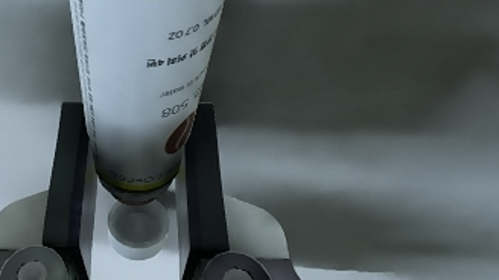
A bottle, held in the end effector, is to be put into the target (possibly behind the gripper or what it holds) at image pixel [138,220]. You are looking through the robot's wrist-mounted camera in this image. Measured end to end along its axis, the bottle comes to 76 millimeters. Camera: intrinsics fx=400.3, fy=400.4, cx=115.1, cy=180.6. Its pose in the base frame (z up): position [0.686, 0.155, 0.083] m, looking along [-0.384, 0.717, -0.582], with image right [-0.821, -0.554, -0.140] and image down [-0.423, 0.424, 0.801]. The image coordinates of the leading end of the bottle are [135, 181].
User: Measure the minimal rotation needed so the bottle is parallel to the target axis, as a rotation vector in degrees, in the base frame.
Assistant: [6, 4, 1]
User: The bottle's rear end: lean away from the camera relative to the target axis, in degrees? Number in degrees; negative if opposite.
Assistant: -7
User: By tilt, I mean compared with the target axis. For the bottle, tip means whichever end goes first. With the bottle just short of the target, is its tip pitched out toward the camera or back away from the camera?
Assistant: Back away from the camera
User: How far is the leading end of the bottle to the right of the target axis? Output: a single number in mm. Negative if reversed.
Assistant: -1.9
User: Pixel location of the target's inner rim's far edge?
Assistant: [139, 198]
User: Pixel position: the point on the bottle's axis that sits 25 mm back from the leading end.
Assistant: [138, 130]
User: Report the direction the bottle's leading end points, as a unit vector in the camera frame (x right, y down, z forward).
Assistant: [0.01, 0.48, 0.88]
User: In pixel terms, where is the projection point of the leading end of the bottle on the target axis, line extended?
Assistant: [141, 174]
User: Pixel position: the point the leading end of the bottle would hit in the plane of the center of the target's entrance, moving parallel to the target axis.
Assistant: [132, 225]
